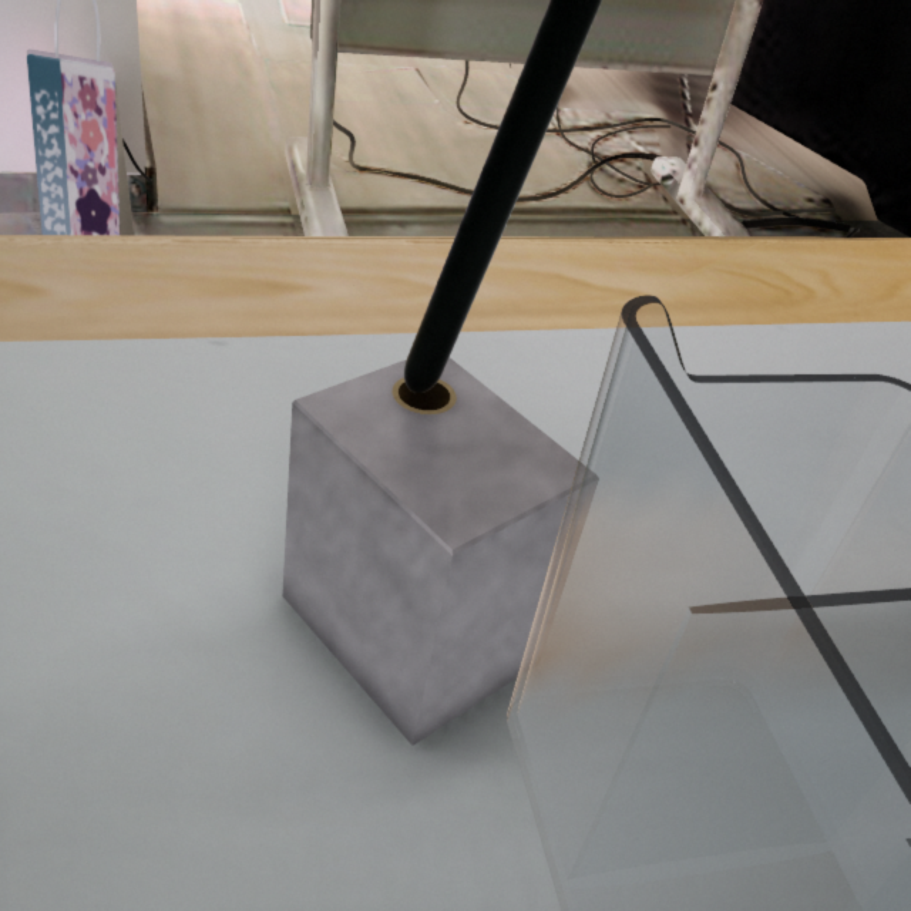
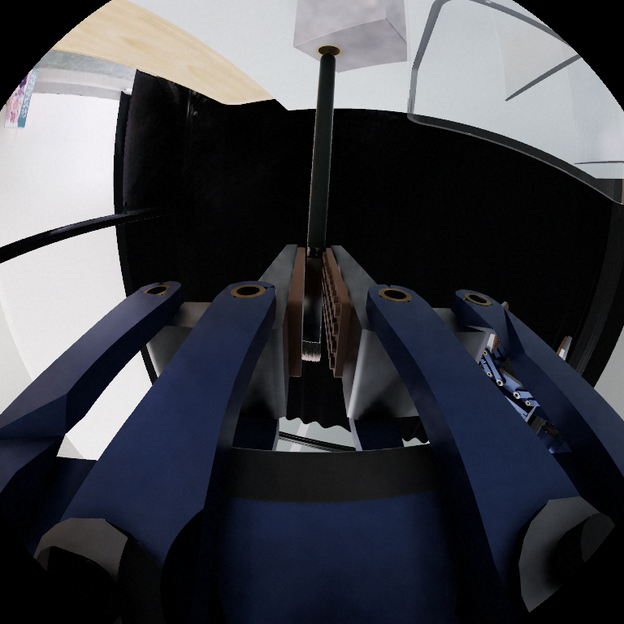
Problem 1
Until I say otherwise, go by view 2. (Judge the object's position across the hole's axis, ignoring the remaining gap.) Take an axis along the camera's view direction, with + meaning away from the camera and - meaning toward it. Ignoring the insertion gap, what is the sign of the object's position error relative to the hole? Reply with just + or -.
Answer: +
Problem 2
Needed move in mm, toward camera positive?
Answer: 2.1 mm
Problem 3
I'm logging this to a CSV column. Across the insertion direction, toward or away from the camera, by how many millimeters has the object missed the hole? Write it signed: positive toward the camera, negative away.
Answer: -2.1
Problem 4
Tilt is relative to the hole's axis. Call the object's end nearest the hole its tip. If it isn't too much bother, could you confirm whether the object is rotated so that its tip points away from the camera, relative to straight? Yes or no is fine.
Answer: Yes
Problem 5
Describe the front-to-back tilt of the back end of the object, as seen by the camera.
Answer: Leaning toward the camera
